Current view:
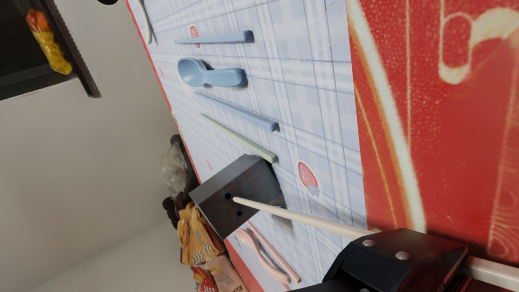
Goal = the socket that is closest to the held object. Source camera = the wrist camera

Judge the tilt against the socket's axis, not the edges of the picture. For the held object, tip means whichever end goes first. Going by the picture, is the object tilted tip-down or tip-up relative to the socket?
tip-down
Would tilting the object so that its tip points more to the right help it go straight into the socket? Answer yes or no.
yes
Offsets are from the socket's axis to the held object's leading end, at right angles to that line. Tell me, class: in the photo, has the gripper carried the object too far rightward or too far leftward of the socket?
It has carried it too far rightward.
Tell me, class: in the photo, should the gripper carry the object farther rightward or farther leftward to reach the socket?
It should carry it farther leftward.
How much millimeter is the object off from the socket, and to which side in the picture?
3 mm to the right
